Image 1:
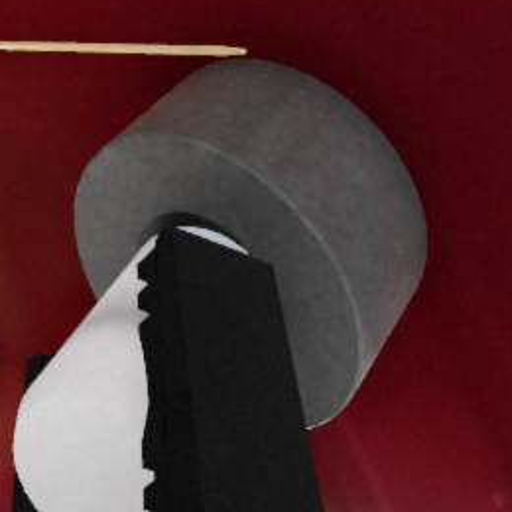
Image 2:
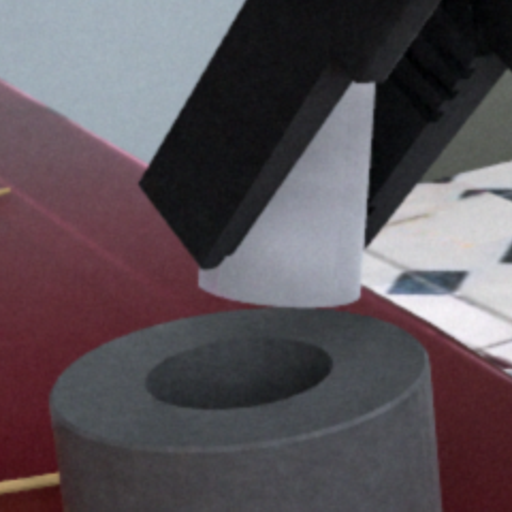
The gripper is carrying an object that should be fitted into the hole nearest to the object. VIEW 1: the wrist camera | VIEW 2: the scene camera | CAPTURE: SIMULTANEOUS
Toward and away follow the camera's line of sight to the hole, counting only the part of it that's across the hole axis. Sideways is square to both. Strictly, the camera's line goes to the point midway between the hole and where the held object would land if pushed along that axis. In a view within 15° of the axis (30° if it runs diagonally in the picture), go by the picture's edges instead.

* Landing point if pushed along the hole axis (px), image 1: [236, 262]
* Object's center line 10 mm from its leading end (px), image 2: [285, 217]
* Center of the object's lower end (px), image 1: [203, 302]

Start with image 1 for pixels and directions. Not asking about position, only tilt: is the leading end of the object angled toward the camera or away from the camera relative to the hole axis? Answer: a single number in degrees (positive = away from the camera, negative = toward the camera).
12
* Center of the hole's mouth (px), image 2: [238, 372]
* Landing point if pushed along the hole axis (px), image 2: [285, 350]

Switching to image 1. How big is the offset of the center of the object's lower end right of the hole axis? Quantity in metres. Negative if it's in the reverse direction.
0.0011

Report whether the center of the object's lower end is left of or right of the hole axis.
Right
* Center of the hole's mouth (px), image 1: [205, 287]
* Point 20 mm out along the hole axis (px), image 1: [124, 382]
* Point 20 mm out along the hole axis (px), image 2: [223, 232]
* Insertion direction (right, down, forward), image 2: [0.09, 0.95, 0.30]

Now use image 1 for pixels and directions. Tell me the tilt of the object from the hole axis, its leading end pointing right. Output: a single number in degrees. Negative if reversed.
-4

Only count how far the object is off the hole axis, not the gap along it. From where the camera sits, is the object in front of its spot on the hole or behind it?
in front
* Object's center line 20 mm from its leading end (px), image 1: [136, 400]
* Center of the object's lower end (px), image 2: [279, 289]

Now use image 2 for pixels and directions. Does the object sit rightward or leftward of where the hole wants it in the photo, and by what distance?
Rightward, 6.7 mm

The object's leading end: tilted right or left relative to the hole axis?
Left

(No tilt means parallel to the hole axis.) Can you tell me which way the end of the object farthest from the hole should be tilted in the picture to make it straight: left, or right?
Left
